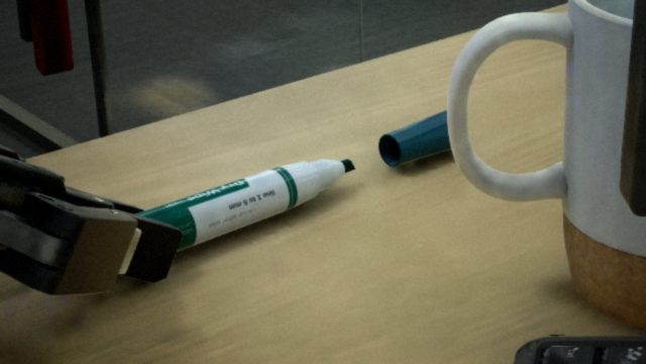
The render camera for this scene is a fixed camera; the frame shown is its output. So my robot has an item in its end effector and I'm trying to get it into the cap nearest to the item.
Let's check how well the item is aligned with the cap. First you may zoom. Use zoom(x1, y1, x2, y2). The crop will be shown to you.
zoom(280, 80, 430, 230)
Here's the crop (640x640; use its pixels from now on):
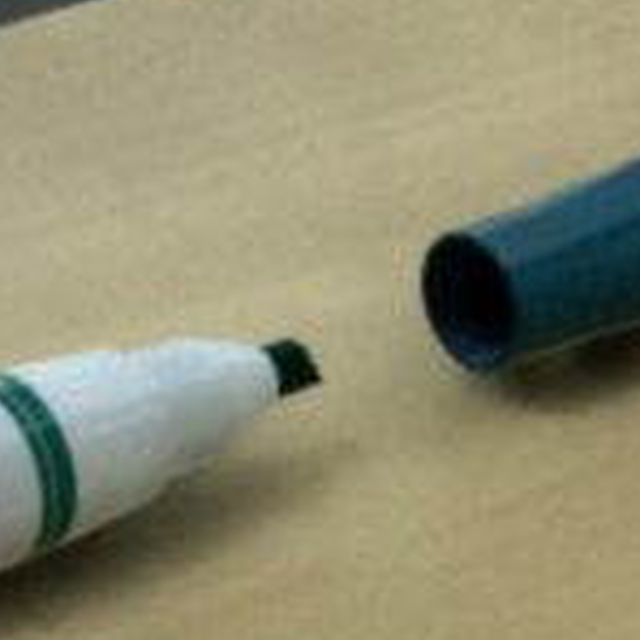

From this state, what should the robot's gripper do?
It's lined up and straight, so slide it straight in.

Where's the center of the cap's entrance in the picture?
(469, 302)

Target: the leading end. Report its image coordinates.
(315, 365)

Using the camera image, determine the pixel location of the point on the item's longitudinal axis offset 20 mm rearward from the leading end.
(159, 421)

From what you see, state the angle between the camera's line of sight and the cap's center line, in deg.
51°

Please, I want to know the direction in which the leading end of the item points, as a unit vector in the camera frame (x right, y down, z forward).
[0.76, -0.27, 0.60]

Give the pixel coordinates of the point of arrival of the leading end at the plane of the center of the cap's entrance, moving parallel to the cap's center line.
(461, 312)

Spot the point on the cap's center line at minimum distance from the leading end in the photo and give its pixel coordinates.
(323, 355)

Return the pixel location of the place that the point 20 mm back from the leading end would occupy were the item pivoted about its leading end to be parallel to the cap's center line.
(159, 422)
